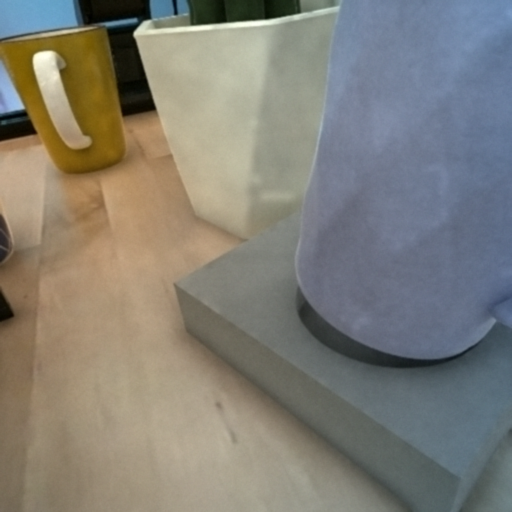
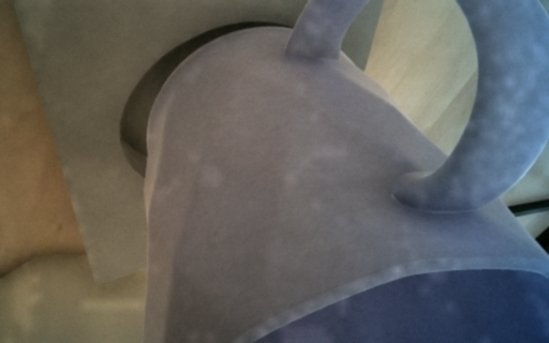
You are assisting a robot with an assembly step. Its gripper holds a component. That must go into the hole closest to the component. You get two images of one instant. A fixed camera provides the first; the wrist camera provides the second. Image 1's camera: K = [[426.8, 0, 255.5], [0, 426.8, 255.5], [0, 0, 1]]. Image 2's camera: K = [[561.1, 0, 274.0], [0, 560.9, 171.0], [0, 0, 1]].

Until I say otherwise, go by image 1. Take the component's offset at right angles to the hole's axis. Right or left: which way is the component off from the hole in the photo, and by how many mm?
Left, 0.9 mm
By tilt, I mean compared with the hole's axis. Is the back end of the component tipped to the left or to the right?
right
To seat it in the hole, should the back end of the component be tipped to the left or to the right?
left
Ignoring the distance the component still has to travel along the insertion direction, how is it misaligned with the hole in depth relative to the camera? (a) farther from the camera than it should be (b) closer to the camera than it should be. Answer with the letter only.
b
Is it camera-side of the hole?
Yes.
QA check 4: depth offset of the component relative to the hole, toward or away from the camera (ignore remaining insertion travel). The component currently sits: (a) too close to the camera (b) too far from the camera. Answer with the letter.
a
